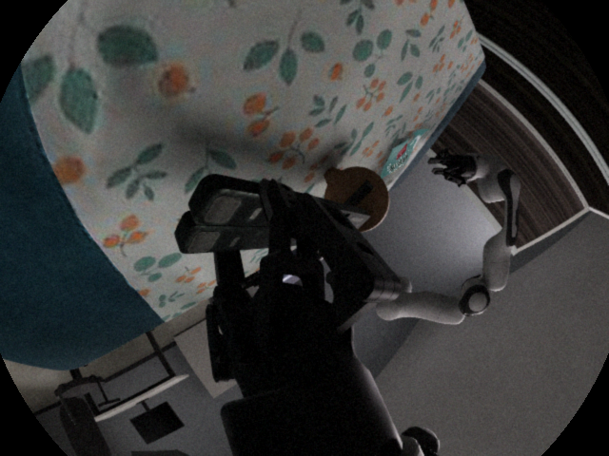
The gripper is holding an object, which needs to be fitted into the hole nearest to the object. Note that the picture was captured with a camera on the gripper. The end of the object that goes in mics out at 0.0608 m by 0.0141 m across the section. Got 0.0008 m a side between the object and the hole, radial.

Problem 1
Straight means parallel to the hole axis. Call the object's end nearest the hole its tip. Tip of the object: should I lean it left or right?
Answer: Left.
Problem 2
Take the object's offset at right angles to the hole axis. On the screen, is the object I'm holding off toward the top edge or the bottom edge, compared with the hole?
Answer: bottom
